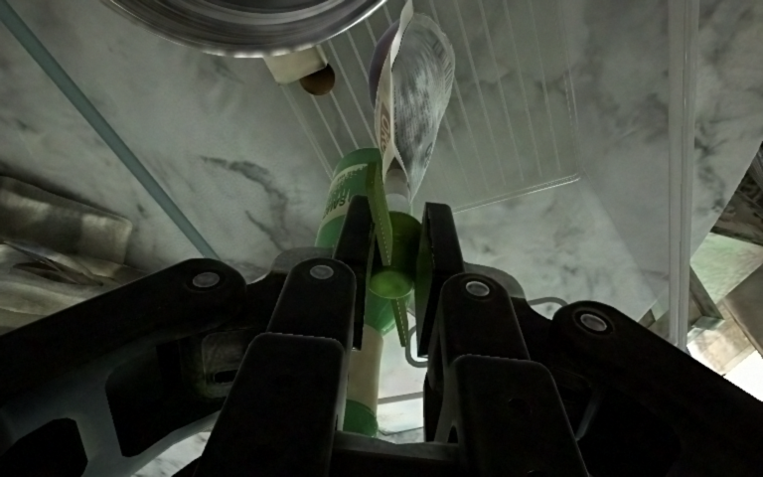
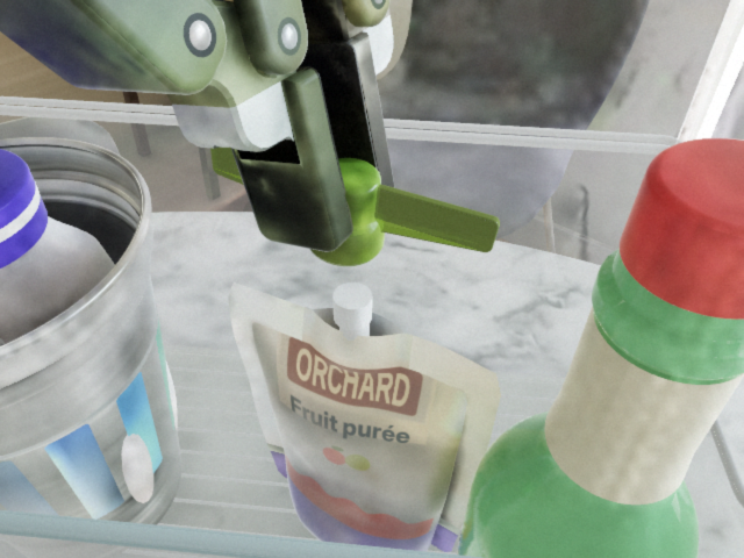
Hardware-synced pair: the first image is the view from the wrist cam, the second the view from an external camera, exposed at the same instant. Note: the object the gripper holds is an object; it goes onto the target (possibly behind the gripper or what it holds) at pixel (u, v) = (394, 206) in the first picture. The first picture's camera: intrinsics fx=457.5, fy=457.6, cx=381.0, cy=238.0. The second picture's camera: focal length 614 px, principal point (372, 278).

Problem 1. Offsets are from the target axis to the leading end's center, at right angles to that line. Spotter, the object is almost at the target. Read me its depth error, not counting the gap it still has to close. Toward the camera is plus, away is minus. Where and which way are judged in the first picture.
+2.5 mm
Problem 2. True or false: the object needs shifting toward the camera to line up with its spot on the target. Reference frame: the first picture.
False
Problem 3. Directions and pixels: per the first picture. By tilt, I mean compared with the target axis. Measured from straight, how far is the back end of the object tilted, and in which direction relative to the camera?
5°, away from the camera
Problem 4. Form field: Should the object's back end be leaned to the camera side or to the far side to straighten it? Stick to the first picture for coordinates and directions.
The back end should be leaned 5° to the camera side.
